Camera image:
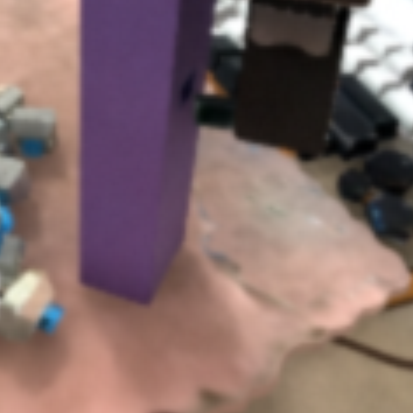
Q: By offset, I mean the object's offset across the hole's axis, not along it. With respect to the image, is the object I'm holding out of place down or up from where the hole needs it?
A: down
